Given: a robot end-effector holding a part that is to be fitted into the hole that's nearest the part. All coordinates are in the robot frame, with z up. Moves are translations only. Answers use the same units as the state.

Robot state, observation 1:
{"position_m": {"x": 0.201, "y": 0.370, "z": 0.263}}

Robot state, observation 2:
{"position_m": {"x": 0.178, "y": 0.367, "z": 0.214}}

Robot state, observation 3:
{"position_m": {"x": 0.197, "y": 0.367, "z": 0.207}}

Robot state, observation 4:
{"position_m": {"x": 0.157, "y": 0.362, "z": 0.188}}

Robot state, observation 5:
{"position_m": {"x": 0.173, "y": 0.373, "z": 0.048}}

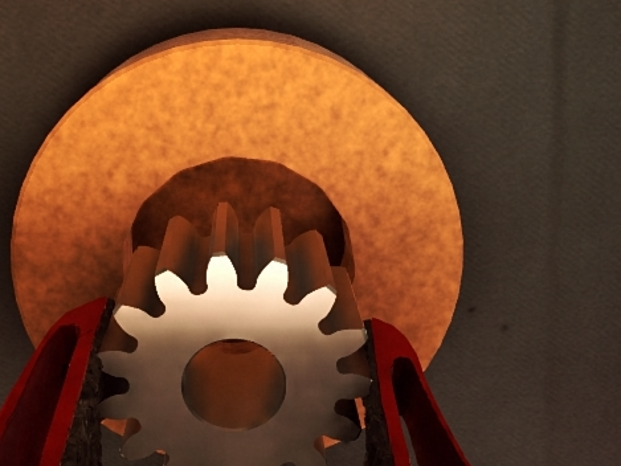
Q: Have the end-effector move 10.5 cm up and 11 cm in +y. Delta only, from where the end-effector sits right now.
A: {"x": 0.000, "y": 0.110, "z": 0.105}

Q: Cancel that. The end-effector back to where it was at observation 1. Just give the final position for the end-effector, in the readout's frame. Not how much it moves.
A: {"x": 0.201, "y": 0.370, "z": 0.263}
